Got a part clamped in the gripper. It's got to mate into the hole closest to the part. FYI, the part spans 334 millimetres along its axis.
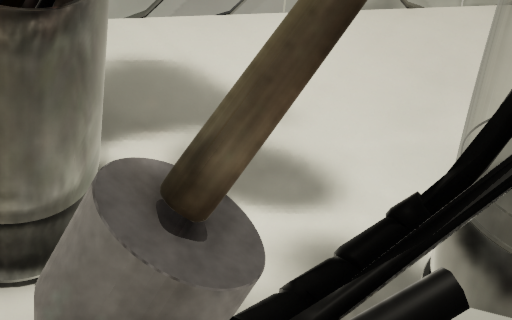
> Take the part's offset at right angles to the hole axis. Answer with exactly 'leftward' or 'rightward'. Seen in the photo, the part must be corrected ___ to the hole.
rightward

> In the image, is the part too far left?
Yes

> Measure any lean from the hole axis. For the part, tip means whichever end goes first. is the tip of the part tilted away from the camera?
no

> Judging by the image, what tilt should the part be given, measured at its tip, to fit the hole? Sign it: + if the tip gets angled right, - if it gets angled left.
5°

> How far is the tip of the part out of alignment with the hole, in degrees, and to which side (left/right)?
5 degrees, left
